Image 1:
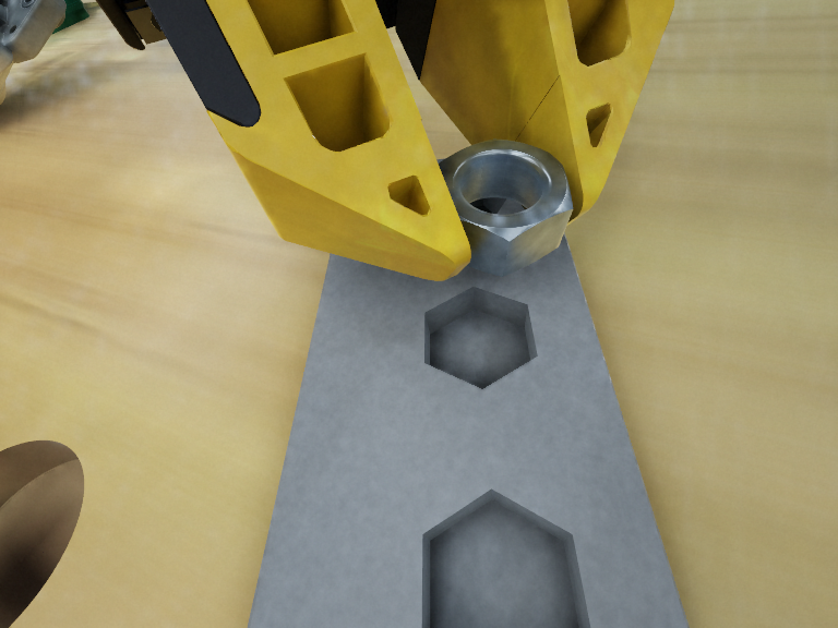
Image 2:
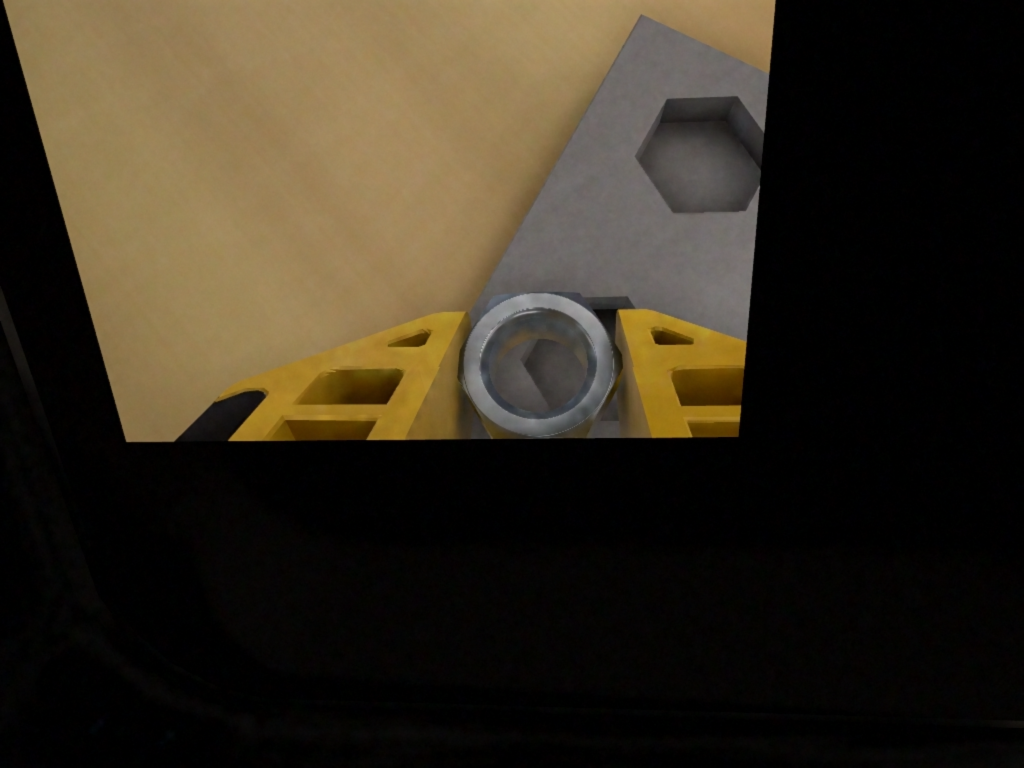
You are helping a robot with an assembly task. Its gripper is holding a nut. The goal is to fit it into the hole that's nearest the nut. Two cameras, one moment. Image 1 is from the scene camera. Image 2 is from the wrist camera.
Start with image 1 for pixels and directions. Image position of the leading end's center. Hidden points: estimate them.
(494, 227)
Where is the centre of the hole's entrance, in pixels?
(477, 332)
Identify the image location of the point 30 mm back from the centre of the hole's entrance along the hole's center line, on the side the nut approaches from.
(472, 229)
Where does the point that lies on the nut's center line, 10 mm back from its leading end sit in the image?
(500, 187)
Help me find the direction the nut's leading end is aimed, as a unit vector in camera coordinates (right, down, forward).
[0.07, 0.50, 0.86]
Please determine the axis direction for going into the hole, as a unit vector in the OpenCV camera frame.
[0.15, 0.59, 0.79]
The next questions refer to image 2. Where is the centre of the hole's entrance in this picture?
(593, 358)
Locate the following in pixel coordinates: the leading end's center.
(540, 384)
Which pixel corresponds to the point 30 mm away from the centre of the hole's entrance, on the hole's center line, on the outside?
(606, 321)
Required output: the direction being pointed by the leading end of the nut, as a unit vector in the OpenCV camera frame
[0.07, 0.28, 0.96]
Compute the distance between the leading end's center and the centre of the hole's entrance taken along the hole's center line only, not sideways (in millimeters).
19.8
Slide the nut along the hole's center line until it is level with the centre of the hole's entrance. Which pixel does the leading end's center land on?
(541, 399)
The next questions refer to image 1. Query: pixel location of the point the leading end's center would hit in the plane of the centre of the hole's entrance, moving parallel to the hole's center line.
(494, 291)
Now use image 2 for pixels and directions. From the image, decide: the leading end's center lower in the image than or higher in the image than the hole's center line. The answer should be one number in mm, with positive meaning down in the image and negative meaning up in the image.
+7.8
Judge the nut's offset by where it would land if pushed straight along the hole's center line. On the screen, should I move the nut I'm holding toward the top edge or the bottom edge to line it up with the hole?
top
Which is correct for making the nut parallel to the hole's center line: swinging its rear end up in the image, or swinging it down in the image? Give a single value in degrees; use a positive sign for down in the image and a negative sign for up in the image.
+8
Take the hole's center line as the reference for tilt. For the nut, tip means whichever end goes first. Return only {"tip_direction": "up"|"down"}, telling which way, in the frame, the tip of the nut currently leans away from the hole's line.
{"tip_direction": "down"}
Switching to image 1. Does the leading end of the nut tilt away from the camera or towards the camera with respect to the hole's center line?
away
